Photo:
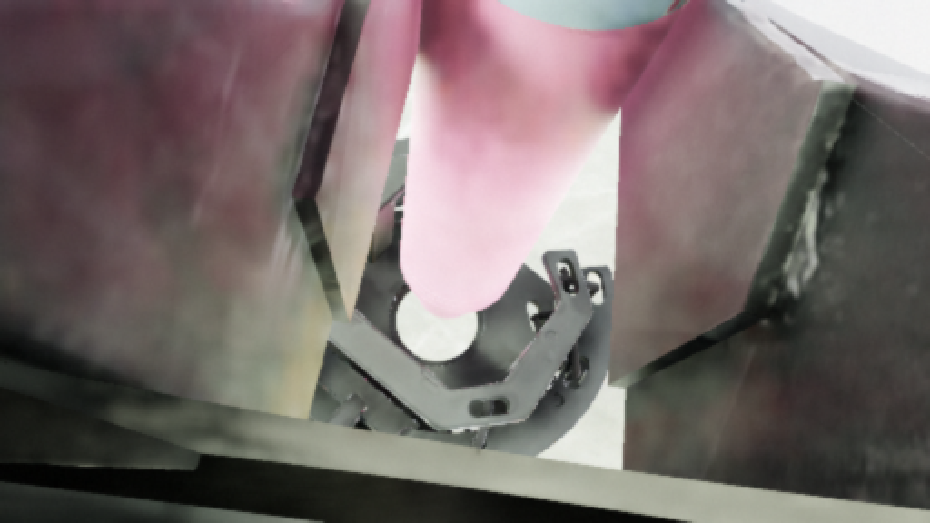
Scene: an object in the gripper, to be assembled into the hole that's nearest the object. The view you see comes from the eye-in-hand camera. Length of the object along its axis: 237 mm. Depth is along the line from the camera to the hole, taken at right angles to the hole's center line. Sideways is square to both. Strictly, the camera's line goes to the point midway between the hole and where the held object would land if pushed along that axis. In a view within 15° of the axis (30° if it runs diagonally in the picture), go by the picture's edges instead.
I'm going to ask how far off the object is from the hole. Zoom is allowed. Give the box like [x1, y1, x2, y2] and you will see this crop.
[320, 210, 520, 410]
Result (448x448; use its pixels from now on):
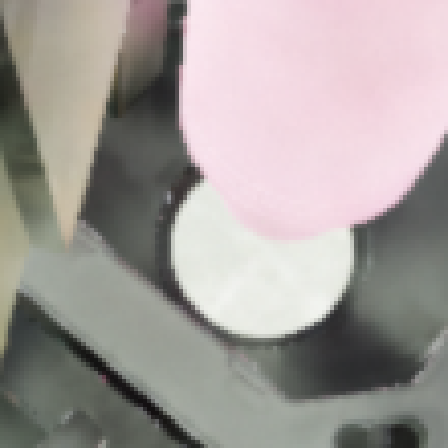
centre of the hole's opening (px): (263, 241)
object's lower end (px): (281, 189)
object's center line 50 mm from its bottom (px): (321, 69)
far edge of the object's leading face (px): (303, 137)
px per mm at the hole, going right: 6.7
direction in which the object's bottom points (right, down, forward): [-0.12, 0.32, 0.94]
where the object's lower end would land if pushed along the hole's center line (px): (273, 210)
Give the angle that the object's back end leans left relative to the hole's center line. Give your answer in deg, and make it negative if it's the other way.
1
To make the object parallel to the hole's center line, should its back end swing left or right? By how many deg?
right, 1 deg
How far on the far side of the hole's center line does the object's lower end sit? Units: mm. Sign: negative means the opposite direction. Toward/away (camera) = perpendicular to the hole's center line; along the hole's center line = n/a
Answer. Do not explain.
5.1
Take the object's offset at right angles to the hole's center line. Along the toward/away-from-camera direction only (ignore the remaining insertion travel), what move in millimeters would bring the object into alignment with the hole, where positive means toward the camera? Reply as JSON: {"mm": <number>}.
{"mm": 5.1}
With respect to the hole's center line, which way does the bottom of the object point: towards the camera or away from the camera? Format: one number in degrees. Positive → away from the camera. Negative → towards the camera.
1
